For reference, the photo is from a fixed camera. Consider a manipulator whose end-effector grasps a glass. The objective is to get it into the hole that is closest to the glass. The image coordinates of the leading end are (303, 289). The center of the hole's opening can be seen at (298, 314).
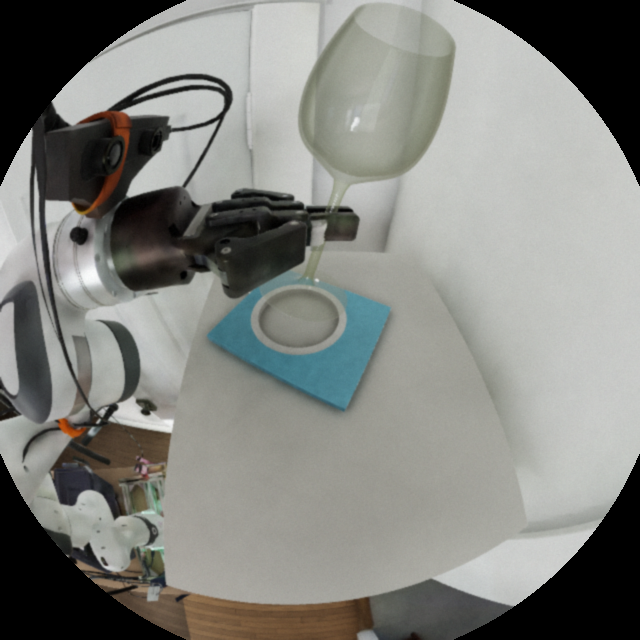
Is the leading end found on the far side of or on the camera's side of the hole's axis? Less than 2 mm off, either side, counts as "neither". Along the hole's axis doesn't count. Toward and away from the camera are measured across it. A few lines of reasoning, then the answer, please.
Leading end at (303, 289), hole at (298, 314)
Gap along the axis ≈ 41.7 mm
Pushed straight in, it lands at (303, 320)
Its miss has a component of 5.8 px towards the camera
Scale that way ≈ 0.7 px/mm
Offset = 5.8 / 0.7 = 8.3 mm
=> Camera's side

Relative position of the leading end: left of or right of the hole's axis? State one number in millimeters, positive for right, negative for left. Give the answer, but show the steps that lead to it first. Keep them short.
Leading end at (303, 289), hole at (298, 314)
Gap along the axis ≈ 41.7 mm
Pushed straight in, it lands at (303, 320)
Its miss has a component of 5.1 px right
Scale that way ≈ 0.95 px/mm
Offset = 5.1 / 0.95 = 5.4 mm
=> 5.4

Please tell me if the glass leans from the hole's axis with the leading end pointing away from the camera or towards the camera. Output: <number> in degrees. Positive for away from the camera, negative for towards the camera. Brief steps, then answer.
Leading end at (303, 289)
50 mm back along its center line: (320, 242)
If it were straight, that would be at (304, 241)
The difference has a component of 1.0 px away from the camera
At about 0.6 px/mm, that's 1.0 / 0.6 = 1.7 mm
Its upper end leans asin(1.7 / 50) = 2° that way, so its leading end points towards the camera
=> -2

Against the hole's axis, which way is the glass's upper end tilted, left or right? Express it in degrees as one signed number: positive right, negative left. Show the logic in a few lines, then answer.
Leading end at (303, 289)
50 mm back along its center line: (320, 242)
If it were straight, that would be at (304, 241)
The difference has a component of 16.2 px right
At about 1.27 px/mm, that's 16.2 / 1.27 = 12.8 mm
Its upper end leans asin(12.8 / 50) = 15° that way, so its leading end points left
=> 15

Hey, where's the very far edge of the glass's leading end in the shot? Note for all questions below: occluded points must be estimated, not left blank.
(303, 265)

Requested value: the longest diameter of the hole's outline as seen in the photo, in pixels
81

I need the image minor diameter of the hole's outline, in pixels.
59

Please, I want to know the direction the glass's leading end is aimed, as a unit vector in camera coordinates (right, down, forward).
[-0.30, 0.68, 0.67]
